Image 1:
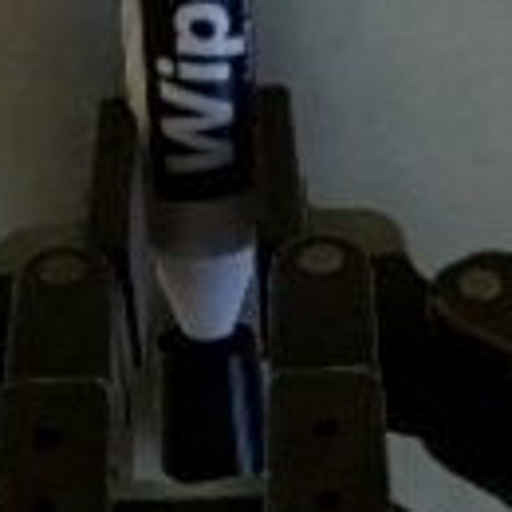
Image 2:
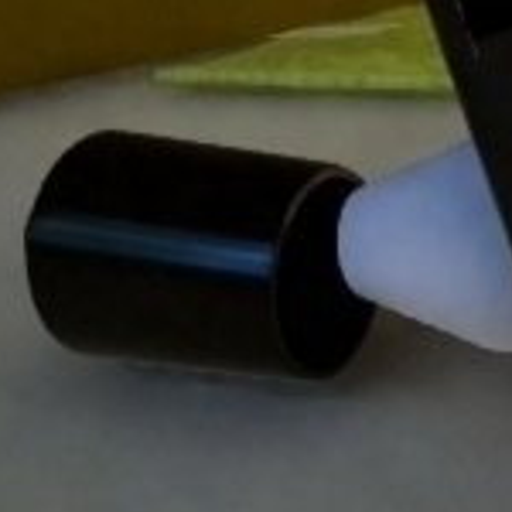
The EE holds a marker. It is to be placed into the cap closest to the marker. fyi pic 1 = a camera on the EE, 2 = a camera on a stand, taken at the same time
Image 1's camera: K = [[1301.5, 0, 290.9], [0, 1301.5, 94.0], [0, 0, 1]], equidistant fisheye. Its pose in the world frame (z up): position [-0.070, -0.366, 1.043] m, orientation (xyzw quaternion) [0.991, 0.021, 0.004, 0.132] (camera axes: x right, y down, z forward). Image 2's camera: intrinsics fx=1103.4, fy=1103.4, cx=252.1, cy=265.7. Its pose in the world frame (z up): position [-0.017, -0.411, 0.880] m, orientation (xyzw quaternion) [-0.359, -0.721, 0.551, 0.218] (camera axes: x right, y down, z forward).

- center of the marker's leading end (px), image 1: (208, 326)
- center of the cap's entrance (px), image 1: (207, 338)
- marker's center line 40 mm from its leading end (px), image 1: (193, 89)
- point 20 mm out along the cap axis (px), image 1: (198, 222)
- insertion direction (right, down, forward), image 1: [0.05, 0.97, 0.26]
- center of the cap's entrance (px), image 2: (331, 274)
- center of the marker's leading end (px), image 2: (368, 242)
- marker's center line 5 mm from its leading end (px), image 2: (430, 241)
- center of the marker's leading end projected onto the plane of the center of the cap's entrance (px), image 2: (324, 236)
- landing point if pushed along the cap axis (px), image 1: (209, 347)
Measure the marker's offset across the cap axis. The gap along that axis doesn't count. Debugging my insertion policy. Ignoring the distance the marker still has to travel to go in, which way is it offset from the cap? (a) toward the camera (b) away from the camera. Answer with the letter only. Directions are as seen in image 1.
a
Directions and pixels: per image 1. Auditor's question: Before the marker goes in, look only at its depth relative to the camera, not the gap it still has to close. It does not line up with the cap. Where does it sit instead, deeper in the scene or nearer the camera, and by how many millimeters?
Nearer the camera, 3.2 mm
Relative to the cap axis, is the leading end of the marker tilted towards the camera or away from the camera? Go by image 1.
away
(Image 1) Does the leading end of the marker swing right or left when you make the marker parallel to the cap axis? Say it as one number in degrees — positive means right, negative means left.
0
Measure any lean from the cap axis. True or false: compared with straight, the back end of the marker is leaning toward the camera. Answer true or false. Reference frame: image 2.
true
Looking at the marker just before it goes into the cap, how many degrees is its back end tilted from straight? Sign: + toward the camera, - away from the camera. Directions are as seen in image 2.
+3°
